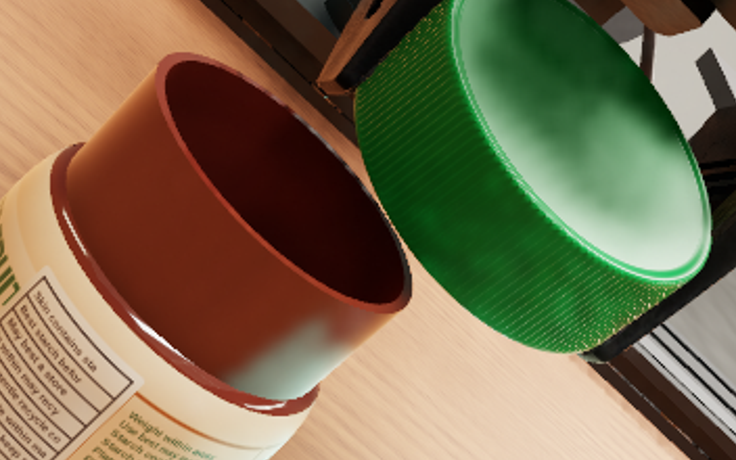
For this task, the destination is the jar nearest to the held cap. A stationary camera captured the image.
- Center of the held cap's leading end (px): (492, 193)
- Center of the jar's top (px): (288, 179)
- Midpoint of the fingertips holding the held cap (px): (451, 233)
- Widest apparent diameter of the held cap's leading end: 367 px
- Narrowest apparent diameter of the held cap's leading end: 186 px
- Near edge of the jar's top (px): (234, 218)
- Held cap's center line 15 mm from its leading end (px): (549, 150)
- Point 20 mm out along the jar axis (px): (370, 99)
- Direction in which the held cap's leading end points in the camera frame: [-0.65, 0.53, 0.54]
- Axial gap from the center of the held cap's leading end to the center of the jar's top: 15.0 mm
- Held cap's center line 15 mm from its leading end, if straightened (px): (550, 139)
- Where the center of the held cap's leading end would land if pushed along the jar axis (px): (435, 245)
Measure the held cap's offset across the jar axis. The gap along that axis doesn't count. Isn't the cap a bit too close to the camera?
No
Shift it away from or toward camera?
Toward
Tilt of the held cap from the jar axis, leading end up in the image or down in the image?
Up
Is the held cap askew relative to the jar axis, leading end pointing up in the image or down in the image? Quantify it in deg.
Up, 4 deg
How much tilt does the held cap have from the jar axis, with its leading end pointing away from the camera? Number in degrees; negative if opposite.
+15
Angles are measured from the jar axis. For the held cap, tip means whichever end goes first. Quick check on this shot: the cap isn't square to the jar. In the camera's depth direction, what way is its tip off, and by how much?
Away from the camera, 15°
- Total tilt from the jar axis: 16 deg
